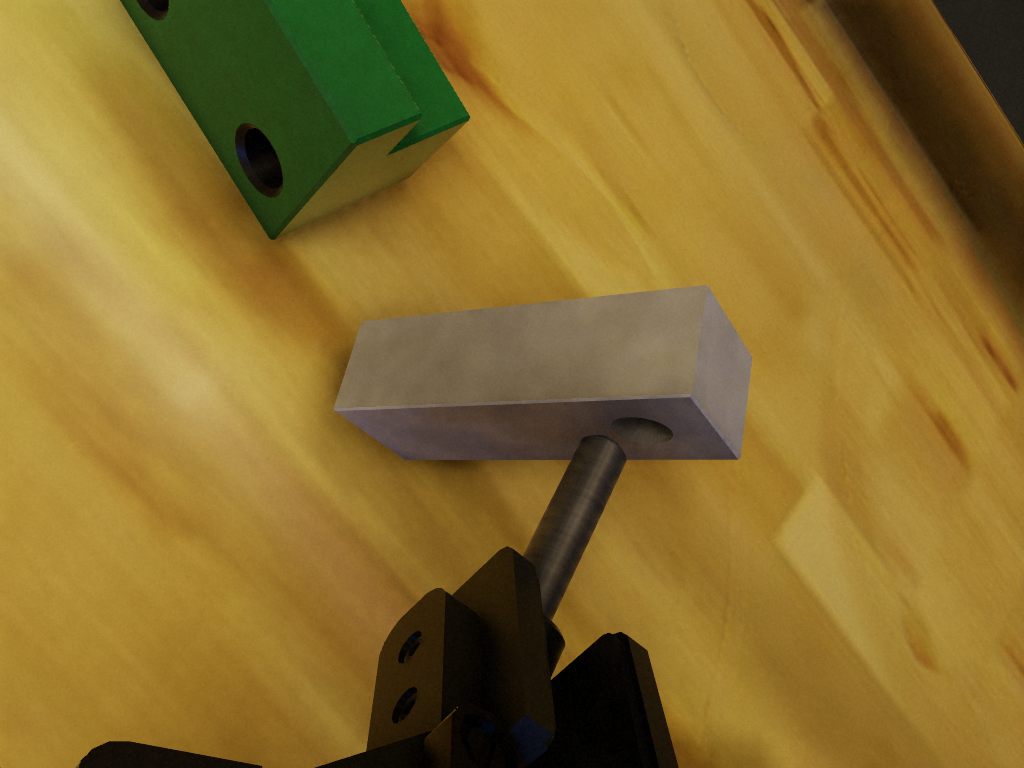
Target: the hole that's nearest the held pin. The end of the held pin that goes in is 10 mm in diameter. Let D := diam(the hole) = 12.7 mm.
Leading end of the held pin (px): [606, 445]
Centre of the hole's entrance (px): [641, 430]
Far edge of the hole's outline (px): [639, 442]
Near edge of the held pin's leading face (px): [609, 433]
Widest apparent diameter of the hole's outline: 63 px
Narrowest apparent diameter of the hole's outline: 25 px
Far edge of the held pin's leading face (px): [603, 457]
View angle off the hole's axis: 67 degrees
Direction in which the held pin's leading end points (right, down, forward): [0.43, -0.74, 0.51]
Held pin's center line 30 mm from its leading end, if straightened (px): [579, 591]
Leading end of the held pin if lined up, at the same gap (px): [637, 452]
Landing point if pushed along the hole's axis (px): [610, 423]
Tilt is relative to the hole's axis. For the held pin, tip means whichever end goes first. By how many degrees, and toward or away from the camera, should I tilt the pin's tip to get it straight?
9 degrees, toward the camera.
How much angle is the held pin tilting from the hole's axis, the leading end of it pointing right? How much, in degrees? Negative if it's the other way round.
13
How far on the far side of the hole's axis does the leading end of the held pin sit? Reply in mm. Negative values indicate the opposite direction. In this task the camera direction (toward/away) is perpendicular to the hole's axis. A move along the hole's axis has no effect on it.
-0.7
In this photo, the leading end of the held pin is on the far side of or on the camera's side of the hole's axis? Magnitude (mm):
Camera's side, 0.7 mm
